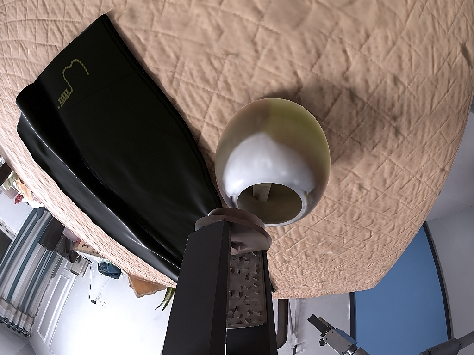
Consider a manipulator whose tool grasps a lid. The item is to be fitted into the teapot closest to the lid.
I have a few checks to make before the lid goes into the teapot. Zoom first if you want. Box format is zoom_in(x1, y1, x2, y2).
zoom_in(140, 90, 360, 310)
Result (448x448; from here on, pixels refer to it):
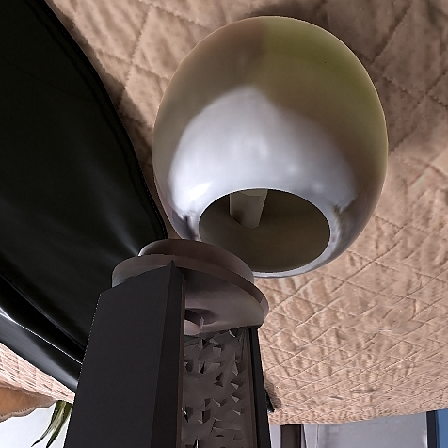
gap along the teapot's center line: 11.5 mm

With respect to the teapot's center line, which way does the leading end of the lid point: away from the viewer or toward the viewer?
toward
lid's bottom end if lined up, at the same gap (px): [261, 267]

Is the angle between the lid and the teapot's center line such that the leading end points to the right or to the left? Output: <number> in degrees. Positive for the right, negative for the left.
2.4

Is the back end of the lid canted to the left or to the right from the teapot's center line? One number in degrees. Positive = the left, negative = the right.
2.4
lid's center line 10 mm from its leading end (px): [187, 303]
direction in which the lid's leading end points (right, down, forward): [0.21, -0.71, 0.67]
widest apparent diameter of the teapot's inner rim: 132 px
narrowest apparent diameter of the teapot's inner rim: 84 px
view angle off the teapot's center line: 51.2°

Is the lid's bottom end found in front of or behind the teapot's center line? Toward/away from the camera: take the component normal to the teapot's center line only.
behind
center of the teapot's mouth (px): [263, 235]
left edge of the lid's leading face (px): [138, 262]
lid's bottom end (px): [195, 273]
